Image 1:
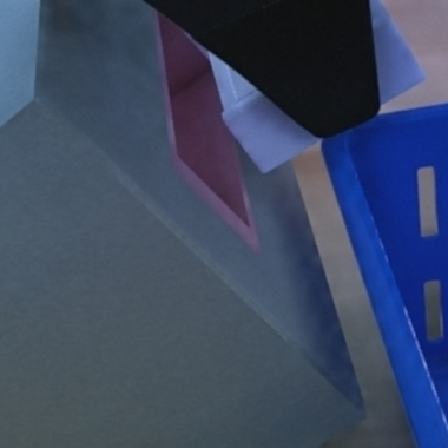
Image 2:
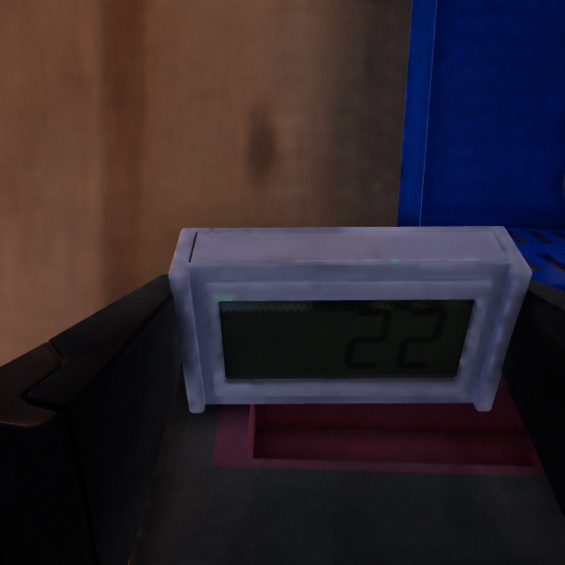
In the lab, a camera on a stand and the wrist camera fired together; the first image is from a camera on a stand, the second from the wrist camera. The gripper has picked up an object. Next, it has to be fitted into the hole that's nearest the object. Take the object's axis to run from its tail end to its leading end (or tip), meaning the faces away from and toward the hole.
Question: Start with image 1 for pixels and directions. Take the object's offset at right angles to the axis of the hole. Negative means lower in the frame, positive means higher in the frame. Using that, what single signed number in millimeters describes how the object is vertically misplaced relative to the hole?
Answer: +1.9 mm
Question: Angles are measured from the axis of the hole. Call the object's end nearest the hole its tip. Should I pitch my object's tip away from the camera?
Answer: Yes.
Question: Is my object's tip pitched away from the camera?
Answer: No.
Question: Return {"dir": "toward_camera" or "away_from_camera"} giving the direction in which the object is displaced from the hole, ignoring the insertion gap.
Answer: {"dir": "away_from_camera"}
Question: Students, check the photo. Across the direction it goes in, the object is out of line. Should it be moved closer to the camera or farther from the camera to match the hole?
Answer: Closer
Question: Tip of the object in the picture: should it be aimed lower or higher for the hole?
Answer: lower
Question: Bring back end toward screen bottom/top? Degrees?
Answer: Toward screen top, 6°
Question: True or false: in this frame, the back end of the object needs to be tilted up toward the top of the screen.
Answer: True
